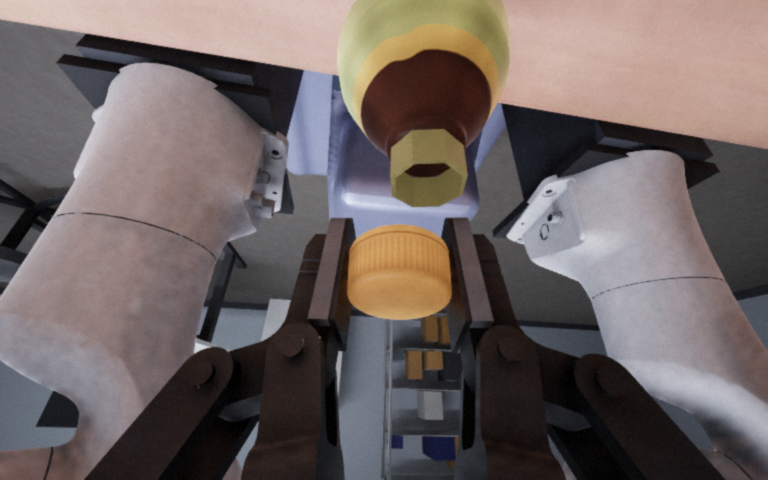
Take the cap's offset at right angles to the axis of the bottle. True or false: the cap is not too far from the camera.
False
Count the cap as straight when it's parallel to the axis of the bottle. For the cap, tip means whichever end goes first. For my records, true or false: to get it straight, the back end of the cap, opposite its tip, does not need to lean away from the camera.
False
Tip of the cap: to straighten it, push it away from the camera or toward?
Toward
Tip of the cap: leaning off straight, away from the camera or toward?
Away
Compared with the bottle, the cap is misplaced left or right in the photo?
Left
